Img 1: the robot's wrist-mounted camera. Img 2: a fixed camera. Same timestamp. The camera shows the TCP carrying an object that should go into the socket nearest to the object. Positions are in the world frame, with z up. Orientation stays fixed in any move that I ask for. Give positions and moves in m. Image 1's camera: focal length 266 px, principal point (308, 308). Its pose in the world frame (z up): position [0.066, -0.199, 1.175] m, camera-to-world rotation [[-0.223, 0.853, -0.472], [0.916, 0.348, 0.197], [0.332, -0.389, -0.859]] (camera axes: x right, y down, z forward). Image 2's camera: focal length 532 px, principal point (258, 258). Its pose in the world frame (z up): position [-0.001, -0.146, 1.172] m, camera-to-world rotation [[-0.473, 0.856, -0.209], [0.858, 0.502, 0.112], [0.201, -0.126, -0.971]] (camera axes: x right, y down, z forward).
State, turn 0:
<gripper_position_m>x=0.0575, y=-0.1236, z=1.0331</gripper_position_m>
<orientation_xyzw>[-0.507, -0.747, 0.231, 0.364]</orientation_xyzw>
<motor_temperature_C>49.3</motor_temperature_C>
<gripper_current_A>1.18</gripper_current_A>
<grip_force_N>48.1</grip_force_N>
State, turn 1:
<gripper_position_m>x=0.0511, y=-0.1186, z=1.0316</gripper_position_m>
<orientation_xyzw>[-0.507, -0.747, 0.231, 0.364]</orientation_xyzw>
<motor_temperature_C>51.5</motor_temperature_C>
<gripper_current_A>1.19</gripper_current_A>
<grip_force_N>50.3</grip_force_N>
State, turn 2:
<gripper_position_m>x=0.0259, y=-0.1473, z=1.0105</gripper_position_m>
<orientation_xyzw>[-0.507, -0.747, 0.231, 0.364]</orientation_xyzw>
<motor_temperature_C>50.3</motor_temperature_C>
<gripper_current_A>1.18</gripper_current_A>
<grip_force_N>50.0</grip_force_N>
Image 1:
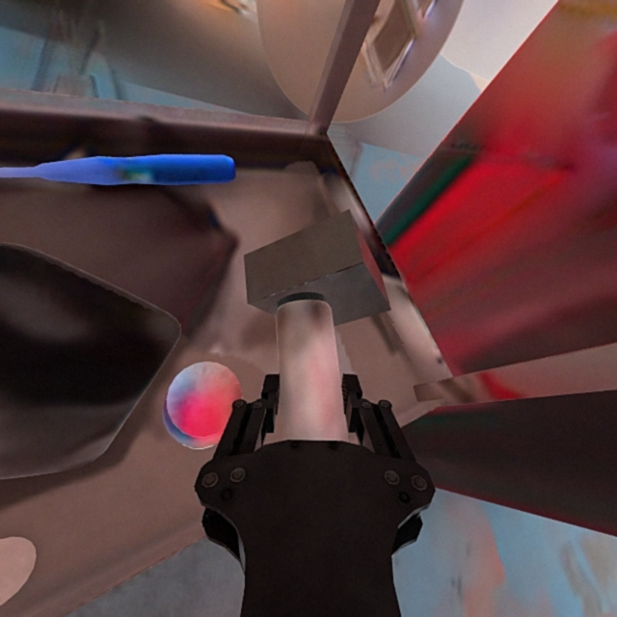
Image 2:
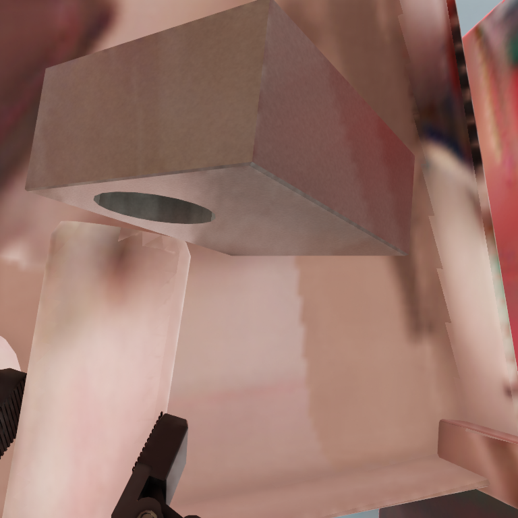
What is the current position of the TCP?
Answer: x=0.0259, y=-0.1473, z=1.0105
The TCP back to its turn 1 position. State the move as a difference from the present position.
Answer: x=0.0252, y=0.0287, z=0.0211
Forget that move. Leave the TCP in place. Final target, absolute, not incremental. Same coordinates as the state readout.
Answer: x=0.0259, y=-0.1473, z=1.0105
